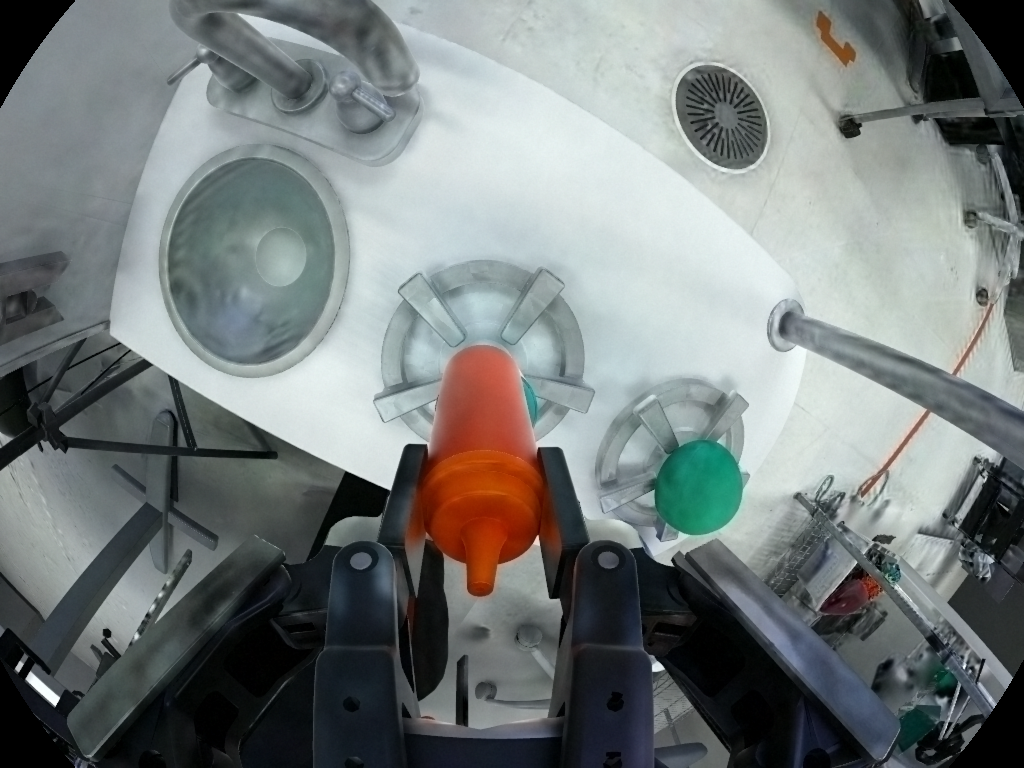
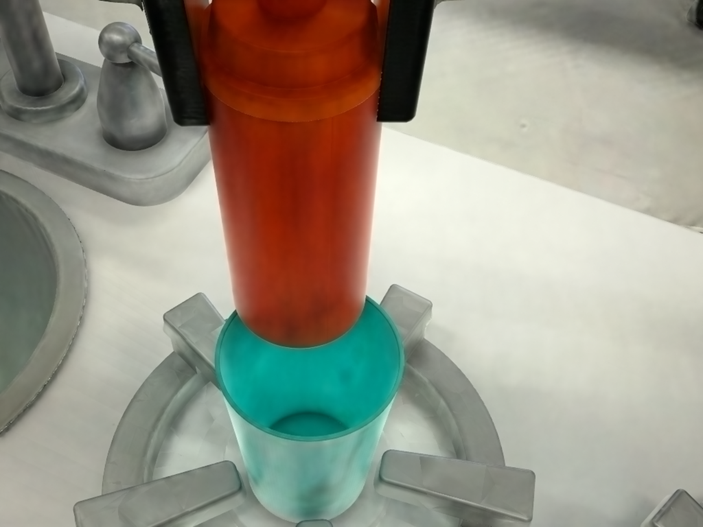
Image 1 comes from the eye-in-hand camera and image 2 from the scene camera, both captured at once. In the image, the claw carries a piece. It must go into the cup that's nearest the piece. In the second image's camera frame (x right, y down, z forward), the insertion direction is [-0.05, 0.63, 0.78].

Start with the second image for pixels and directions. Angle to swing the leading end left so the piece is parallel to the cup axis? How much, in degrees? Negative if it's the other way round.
-0.6
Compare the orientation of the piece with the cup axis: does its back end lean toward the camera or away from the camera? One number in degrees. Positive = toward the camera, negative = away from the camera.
0.4
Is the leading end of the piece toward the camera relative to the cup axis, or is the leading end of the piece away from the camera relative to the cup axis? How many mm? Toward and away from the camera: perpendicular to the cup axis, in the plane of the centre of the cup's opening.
Away, 17 mm
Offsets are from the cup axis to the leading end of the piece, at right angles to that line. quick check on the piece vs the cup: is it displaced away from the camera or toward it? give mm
away from the camera, 17 mm
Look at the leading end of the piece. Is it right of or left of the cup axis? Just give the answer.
Left
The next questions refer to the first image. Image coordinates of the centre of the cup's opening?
(486, 413)
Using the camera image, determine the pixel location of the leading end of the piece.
(481, 381)
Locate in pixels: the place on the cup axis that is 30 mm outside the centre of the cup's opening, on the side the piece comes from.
(489, 444)
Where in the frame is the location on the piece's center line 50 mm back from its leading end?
(486, 434)
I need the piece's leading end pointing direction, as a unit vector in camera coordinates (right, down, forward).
[-0.10, -0.35, 0.93]
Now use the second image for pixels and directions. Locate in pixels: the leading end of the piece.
(299, 295)
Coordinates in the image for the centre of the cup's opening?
(310, 353)
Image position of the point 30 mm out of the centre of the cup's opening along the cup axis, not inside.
(311, 282)
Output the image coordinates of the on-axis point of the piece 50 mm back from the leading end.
(302, 159)
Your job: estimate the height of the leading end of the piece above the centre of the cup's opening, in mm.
2 mm
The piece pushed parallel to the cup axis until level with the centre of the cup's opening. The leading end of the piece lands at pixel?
(299, 300)
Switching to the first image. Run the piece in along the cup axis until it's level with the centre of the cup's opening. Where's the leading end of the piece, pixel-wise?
(481, 379)
